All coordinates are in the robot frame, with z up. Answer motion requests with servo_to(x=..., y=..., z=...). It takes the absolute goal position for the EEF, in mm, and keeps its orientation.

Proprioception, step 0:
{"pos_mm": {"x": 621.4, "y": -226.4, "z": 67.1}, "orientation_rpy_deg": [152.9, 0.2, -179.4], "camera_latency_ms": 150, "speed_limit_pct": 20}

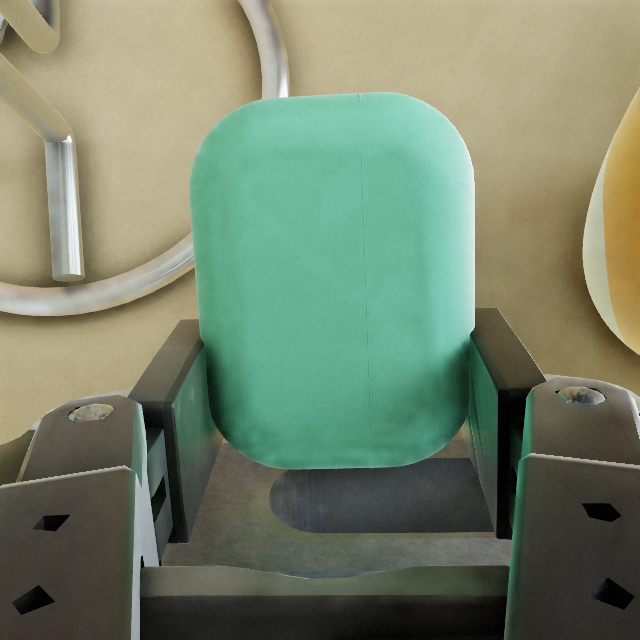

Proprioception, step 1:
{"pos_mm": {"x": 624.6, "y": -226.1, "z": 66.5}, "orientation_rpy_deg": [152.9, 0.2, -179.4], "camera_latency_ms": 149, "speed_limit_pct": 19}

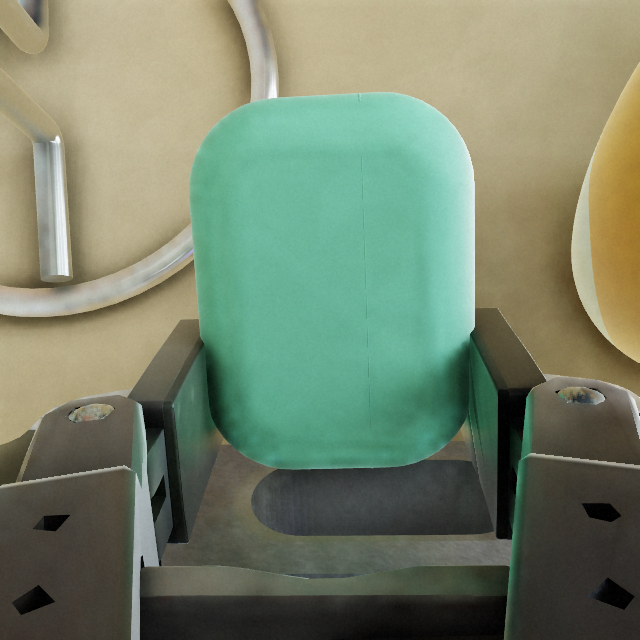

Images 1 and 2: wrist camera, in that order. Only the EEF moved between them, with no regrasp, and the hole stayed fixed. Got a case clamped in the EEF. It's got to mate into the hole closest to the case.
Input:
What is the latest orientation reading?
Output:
[152.9, 0.2, -179.4]

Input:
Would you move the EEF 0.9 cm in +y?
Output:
servo_to(x=624.6, y=-217.1, z=66.5)
